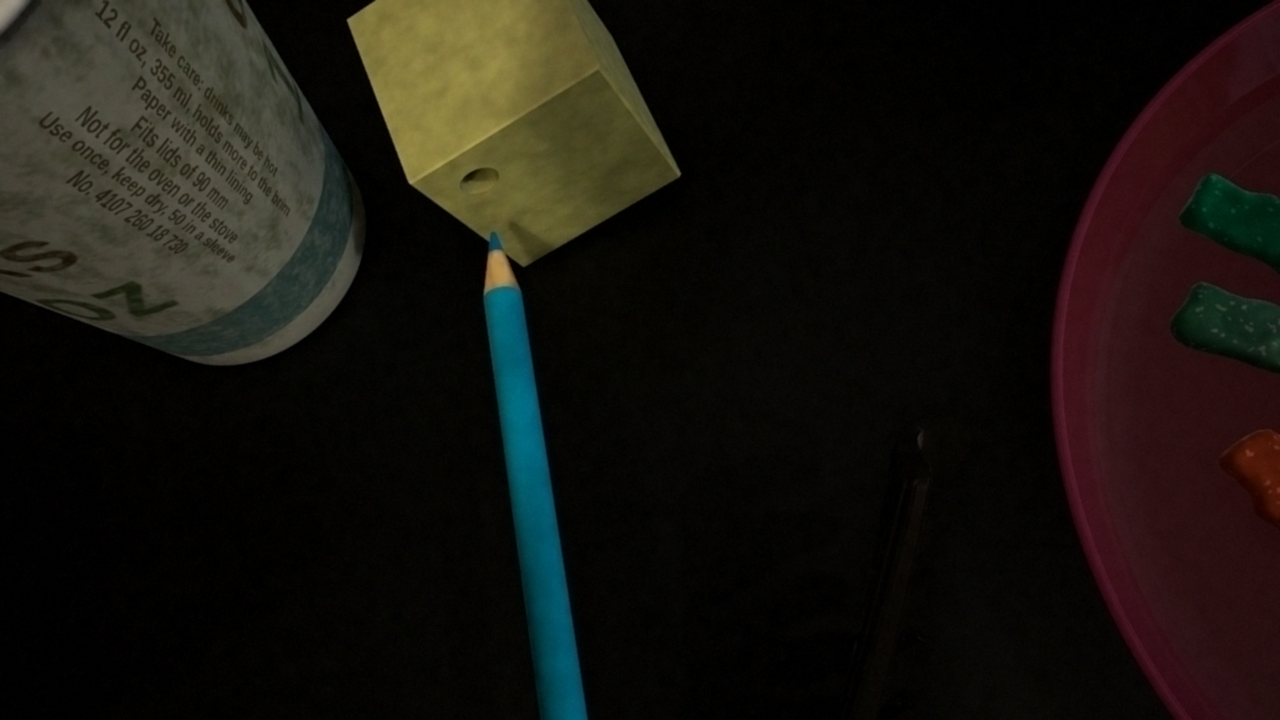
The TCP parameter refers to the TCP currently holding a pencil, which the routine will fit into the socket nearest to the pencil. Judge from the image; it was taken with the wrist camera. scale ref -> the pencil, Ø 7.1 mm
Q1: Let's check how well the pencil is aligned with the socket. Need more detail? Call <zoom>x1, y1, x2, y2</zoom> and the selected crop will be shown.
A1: <zoom>320, 90, 600, 370</zoom>
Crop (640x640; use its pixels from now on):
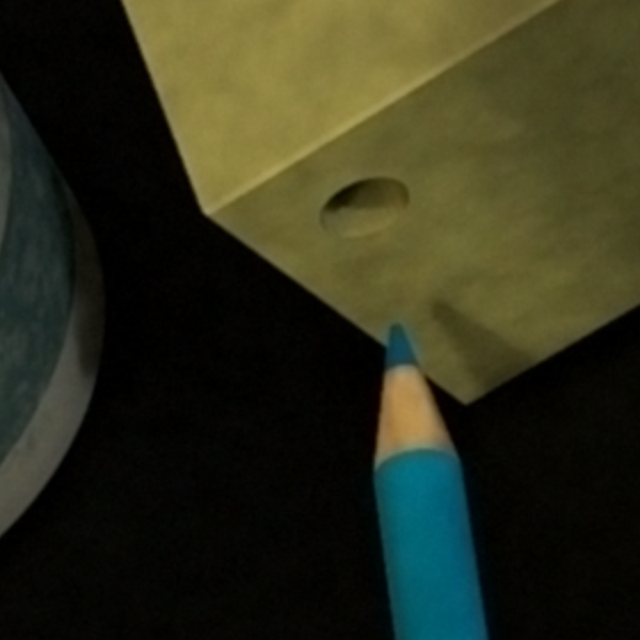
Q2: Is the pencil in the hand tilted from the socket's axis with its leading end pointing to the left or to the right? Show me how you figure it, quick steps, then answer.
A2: Leading end at (396, 324)
20 mm back along its center line: (425, 528)
If it were straight, that would be at (477, 523)
The difference has a component of 49.4 px to the left
At about 12.43 px/mm, that's 49.4 / 12.43 = 4.0 mm
Its back end leans asin(4.0 / 20) = 12° that way, so its leading end points to the right
=> right
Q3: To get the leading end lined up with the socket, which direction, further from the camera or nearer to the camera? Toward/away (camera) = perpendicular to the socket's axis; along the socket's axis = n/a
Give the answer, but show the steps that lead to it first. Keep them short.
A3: Leading end at (396, 324), socket at (364, 207)
Gap along the axis ≈ 7.0 mm
Pushed straight in, it lands at (369, 258)
Its miss has a component of 49.1 px further from the camera
Scale that way ≈ 6.67 px/mm
Offset = 49.1 / 6.67 = 7.4 mm
=> nearer
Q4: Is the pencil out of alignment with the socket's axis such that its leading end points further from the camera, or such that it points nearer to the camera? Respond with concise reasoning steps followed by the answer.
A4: If it were straight, the pencil would be seen about 59° from end-on
It's seen about 55° from end-on
Its back end leans 59 - 55 = 4° nearer to the camera, so its leading end points further from the camera
=> further
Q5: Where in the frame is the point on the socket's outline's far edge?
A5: (374, 231)
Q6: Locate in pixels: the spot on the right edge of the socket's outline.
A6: (408, 190)
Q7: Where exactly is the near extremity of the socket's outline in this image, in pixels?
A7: (354, 182)
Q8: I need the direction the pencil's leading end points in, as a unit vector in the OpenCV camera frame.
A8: [-0.18, -0.88, 0.45]
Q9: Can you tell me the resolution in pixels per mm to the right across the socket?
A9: 12.2
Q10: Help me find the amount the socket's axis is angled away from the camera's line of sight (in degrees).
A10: 56 degrees
